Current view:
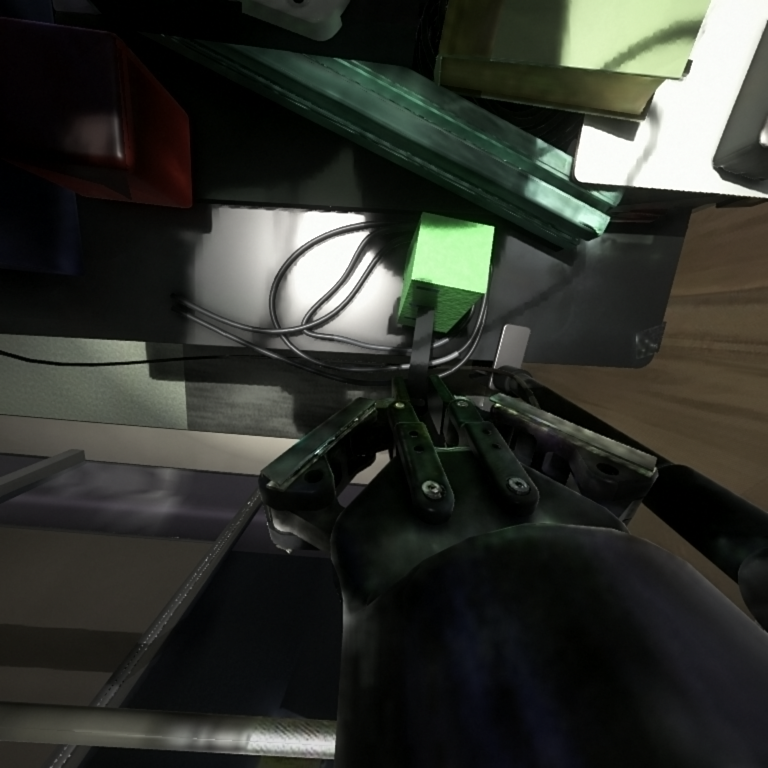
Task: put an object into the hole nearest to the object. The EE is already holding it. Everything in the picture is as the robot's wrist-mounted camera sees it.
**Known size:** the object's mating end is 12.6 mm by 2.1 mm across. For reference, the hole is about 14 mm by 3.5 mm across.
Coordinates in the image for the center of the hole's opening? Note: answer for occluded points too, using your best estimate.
[419, 306]
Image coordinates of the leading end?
[426, 306]
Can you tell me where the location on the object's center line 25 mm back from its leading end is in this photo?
[422, 337]
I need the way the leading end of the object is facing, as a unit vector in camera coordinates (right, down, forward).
[0.16, -0.95, 0.26]
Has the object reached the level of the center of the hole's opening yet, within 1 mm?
Yes
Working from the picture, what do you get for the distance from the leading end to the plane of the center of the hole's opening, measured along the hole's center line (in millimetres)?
0.4
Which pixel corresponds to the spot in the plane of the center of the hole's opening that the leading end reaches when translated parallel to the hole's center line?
[426, 305]
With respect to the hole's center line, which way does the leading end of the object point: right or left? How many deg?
1° left
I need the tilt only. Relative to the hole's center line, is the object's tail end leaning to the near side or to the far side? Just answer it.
Near side
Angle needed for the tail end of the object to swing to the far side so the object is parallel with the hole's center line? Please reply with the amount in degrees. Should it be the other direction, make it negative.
8
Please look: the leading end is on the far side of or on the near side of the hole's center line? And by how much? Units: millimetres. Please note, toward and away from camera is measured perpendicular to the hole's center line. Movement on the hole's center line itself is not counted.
2.0 mm to the near side
